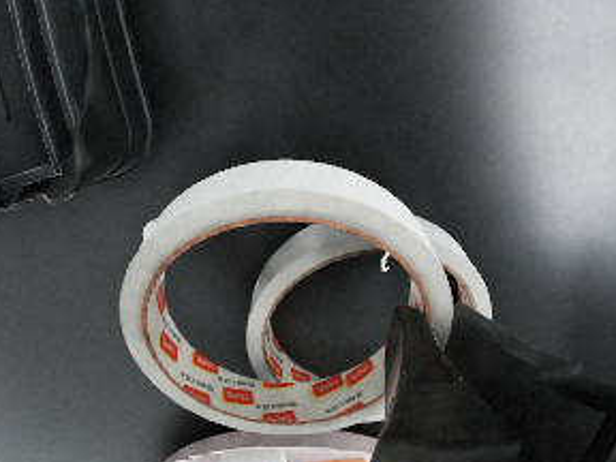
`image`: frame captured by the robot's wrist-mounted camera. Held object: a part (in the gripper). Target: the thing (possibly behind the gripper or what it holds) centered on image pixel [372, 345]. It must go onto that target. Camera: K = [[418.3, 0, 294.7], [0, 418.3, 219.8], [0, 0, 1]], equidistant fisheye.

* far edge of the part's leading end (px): (303, 395)
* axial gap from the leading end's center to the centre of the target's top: 9.2 mm
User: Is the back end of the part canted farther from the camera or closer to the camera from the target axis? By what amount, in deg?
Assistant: farther, 4.2 degrees
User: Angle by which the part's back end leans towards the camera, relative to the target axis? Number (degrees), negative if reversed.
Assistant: -4.2
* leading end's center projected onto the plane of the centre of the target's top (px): (287, 286)
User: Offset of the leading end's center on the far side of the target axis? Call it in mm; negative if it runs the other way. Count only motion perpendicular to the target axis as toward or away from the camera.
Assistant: -29.3
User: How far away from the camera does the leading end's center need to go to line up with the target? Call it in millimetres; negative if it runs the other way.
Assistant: 29.3
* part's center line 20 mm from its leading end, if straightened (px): (284, 347)
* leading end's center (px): (286, 303)
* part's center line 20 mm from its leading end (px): (285, 350)
